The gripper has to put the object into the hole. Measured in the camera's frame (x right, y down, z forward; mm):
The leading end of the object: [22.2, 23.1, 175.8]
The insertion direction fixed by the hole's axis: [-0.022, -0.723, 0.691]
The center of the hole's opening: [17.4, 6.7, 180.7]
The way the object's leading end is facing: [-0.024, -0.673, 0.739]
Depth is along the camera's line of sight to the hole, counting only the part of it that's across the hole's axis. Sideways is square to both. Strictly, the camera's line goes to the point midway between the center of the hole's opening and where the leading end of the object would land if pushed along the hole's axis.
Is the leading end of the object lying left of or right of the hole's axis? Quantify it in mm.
3.2 mm right
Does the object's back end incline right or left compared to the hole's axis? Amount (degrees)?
1° right
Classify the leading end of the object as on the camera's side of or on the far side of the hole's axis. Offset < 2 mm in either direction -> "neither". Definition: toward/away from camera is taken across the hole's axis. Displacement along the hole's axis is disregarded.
far side
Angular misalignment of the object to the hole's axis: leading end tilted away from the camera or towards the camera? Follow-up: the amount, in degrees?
4° away
